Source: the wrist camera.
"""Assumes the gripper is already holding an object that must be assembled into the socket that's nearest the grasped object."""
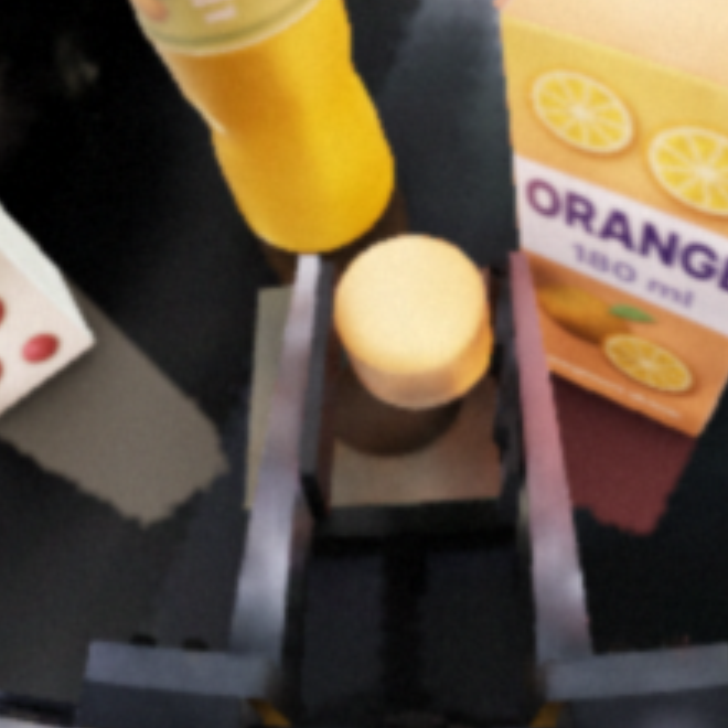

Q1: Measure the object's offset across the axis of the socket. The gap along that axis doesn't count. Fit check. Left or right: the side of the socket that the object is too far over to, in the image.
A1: Right

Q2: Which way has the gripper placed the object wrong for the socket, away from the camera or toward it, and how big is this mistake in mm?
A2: Away from the camera, 1.9 mm.

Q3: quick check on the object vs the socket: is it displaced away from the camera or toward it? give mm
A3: away from the camera, 1.9 mm
